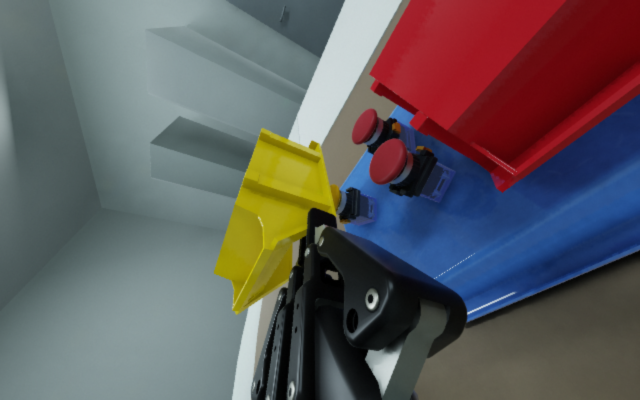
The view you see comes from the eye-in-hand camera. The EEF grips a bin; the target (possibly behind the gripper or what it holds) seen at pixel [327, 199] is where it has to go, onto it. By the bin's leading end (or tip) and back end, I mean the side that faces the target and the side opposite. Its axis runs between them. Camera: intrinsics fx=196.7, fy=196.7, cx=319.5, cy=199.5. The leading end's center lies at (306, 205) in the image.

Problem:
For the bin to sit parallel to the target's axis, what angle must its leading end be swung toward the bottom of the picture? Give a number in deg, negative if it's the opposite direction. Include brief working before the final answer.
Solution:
Leading end at (306, 205)
50 mm back along its center line: (266, 193)
If it were straight, that would be at (266, 195)
The difference has a component of 1.2 px toward the top of the picture
At about 0.87 px/mm, that's 1.2 / 0.87 = 1.4 mm
Its back end leans asin(1.4 / 50) = 2° that way, so its leading end points toward the bottom of the picture
=> -2
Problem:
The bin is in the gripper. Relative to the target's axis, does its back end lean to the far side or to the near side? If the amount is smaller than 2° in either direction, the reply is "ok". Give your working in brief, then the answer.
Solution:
If it were straight, the bin would be seen about 70° from end-on
It's seen about 73° from end-on
Its back end leans 73 - 70 = 3° to the far side, so its leading end points to the near side
=> Far side
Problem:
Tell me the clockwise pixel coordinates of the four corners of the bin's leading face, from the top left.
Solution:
(320, 143), (337, 217), (288, 282), (290, 200)
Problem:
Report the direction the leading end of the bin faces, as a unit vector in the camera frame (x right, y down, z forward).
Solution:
[0.89, 0.29, 0.36]
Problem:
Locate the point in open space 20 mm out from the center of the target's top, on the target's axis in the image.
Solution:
(312, 194)
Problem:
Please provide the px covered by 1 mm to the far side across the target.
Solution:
0.3
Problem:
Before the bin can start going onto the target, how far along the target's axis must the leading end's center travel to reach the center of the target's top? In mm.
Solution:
19.7 mm
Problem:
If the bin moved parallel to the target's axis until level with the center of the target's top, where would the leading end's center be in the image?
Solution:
(320, 209)
